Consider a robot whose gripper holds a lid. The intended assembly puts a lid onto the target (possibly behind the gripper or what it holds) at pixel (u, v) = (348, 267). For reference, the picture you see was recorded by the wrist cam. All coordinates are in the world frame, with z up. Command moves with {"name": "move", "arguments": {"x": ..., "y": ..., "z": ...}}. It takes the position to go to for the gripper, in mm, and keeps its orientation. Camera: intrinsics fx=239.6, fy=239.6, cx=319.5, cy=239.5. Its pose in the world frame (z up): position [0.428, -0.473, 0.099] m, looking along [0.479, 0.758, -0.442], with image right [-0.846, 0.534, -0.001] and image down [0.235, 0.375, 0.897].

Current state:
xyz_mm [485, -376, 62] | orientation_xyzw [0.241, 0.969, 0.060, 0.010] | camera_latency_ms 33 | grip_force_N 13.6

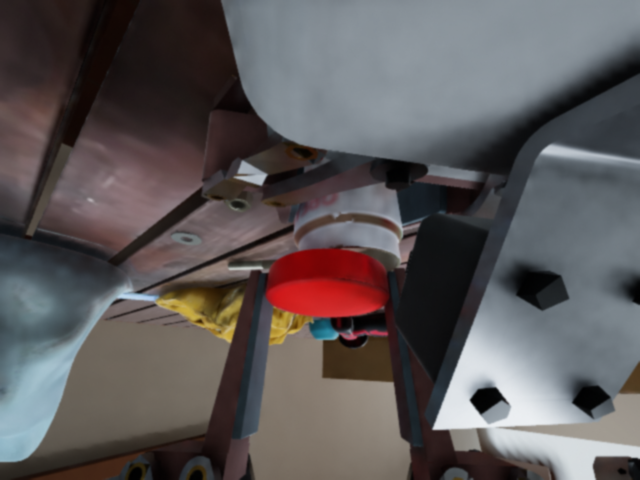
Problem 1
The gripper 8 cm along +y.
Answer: {"name": "move", "arguments": {"x": 485, "y": -296, "z": 62}}
